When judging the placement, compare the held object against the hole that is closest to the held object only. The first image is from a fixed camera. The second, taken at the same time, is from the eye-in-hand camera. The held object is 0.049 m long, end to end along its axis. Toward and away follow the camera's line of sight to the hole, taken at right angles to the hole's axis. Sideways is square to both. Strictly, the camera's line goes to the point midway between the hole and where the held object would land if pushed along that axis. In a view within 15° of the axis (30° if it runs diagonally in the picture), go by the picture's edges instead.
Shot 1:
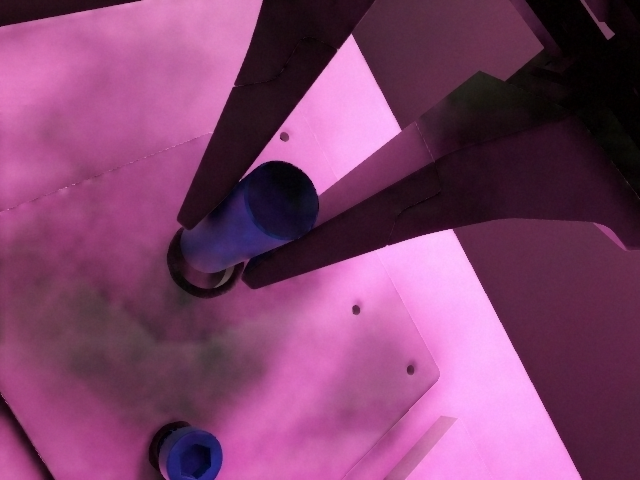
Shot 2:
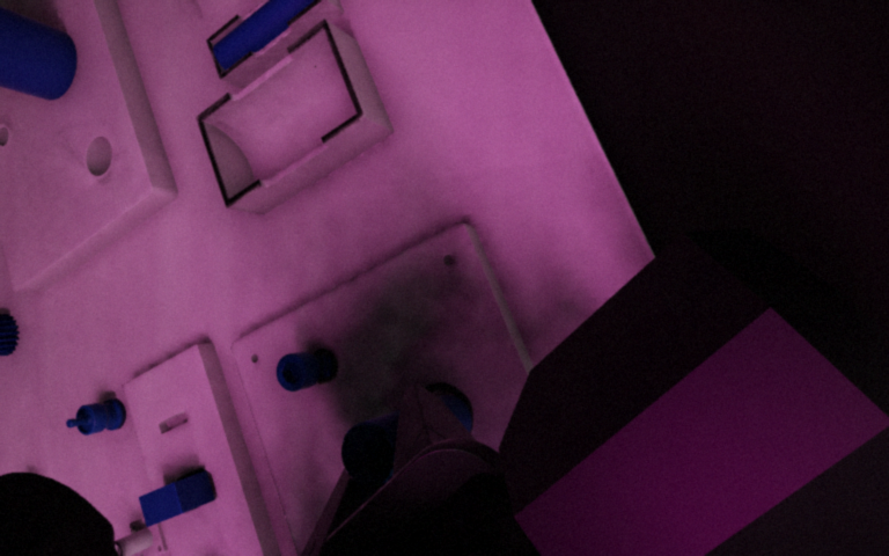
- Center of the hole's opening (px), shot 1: (207,258)
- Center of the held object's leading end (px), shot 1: (208,244)
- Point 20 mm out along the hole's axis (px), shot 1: (232,244)
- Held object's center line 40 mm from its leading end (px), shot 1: (264,211)
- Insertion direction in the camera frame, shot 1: [-0.51, 0.20, 0.83]
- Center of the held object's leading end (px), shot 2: (450,419)
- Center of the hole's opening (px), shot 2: (442,416)
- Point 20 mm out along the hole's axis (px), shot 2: (414,430)
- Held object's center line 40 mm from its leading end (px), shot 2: (386,446)
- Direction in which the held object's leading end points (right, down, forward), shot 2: [0.43, 0.04, 0.90]
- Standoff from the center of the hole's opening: 2 mm
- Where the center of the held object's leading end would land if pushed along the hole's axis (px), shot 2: (452,418)
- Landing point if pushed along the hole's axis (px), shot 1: (206,246)

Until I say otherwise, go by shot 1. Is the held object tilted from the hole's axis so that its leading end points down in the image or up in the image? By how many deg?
0°

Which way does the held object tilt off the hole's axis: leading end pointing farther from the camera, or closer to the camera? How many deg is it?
Farther, 2°

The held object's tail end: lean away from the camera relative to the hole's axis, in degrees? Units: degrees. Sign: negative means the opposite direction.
-2

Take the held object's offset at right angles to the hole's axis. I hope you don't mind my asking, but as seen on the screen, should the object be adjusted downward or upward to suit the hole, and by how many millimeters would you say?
Downward, 3 mm

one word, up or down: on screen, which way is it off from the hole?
up
